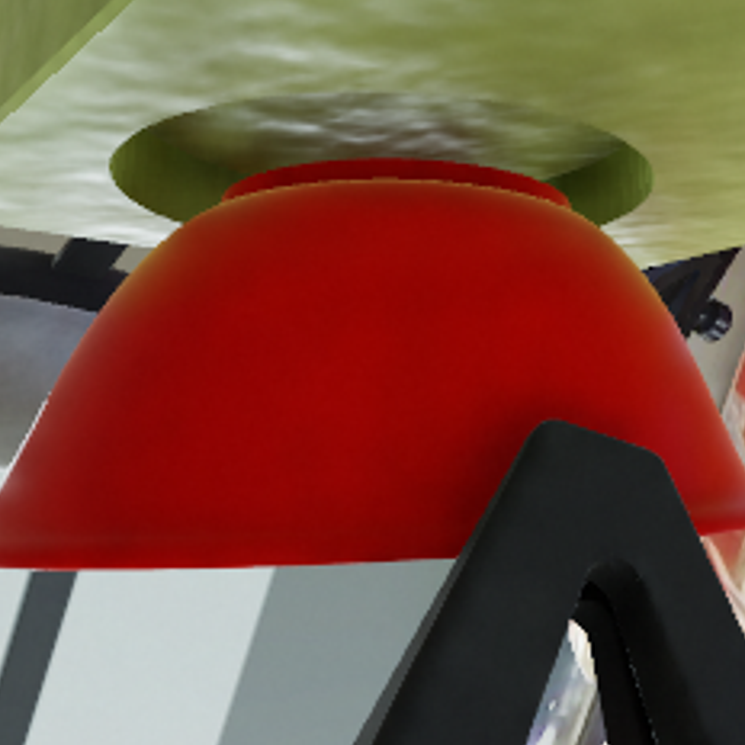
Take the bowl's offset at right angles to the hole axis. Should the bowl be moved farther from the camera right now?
No

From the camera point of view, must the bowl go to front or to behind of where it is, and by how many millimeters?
To front, 6.7 mm

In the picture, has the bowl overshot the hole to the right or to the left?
It has overshot to the right.
